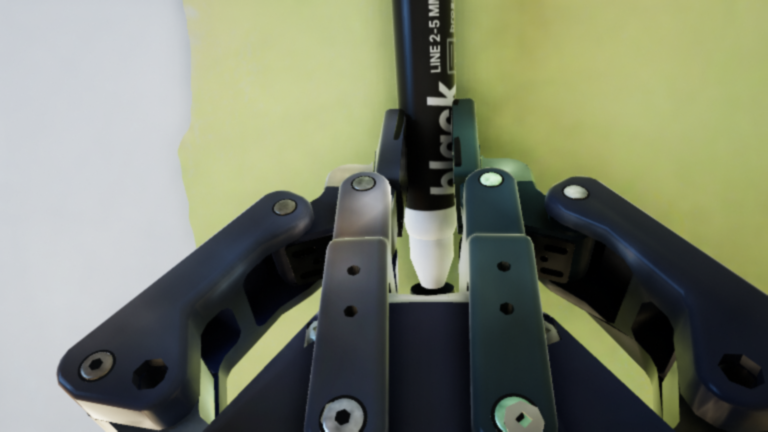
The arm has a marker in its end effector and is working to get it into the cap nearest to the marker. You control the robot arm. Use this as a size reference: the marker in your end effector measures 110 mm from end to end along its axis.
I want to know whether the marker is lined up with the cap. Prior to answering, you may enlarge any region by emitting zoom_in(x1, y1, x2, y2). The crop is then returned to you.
zoom_in(310, 120, 520, 330)
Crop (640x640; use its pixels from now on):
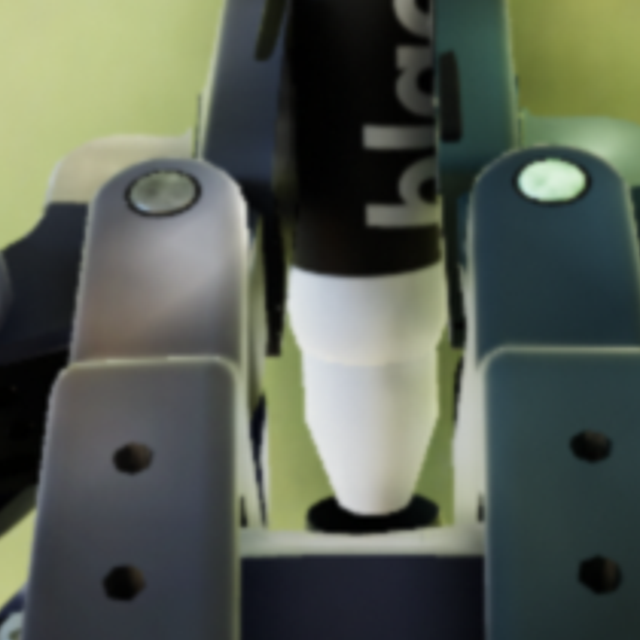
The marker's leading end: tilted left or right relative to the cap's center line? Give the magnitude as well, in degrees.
Left, 1°
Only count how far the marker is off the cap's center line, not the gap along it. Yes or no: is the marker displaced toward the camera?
No
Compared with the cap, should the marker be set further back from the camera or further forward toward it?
Further forward
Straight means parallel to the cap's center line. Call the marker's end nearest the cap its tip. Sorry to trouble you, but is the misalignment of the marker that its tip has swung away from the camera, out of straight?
Yes
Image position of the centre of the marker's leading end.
(374, 498)
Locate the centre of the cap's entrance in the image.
(372, 515)
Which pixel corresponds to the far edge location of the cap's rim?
(371, 492)
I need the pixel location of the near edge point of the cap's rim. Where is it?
(373, 540)
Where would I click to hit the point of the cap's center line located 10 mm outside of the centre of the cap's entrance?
(368, 429)
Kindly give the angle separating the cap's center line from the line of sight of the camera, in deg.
69°
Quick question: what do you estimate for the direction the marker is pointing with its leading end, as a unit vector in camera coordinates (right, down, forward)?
[0.06, 0.95, 0.30]
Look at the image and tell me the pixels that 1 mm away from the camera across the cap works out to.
3.3
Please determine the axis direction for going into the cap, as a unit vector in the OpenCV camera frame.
[0.07, 0.97, 0.21]
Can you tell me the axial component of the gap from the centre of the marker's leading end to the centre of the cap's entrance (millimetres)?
1 mm
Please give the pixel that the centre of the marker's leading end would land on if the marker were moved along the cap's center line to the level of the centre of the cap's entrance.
(374, 509)
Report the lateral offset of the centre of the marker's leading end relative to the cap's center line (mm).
2 mm
